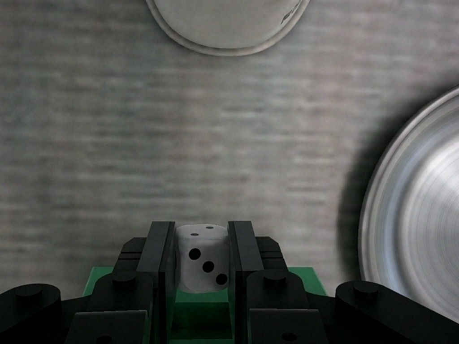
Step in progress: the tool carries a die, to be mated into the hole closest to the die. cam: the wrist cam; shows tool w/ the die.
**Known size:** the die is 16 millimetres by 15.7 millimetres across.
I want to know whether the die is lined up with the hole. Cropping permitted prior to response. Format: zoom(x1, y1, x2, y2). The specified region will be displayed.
zoom(130, 184, 290, 344)
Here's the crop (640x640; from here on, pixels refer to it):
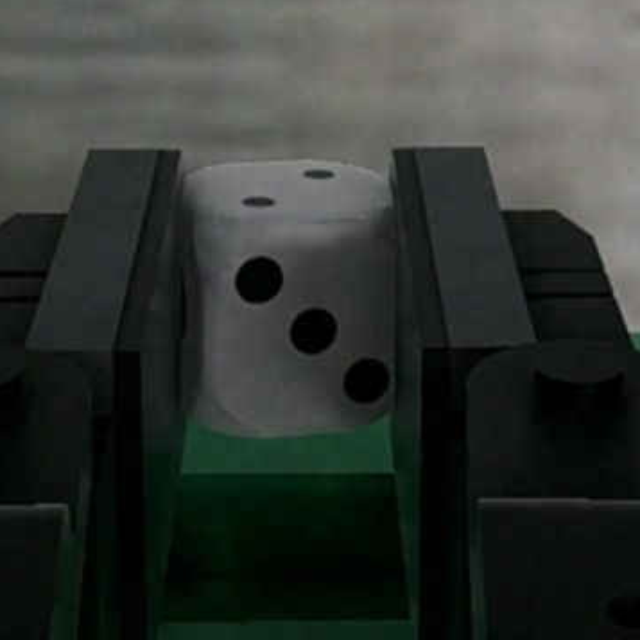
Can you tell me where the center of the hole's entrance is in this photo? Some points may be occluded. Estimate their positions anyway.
x=284, y=542
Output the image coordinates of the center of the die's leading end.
x=283, y=397
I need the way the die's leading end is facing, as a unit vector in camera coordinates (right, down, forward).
[-0.04, 0.98, 0.18]
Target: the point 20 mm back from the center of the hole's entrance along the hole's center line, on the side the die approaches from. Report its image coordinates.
x=292, y=296
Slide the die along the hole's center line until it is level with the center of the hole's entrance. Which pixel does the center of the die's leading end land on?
x=279, y=546
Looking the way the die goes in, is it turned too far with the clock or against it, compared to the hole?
Against it
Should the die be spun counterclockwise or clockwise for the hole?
Clockwise
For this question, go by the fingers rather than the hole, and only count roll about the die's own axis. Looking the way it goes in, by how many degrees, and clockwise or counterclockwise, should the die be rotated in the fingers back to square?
It should be rotated 14° clockwise back to square.
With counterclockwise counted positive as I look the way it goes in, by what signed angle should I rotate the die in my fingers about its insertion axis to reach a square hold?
-14°
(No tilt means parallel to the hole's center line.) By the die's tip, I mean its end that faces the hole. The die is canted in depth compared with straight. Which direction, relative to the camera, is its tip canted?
Toward the camera
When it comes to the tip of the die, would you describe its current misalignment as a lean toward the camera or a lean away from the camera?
Toward
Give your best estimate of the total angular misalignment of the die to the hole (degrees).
4 degrees
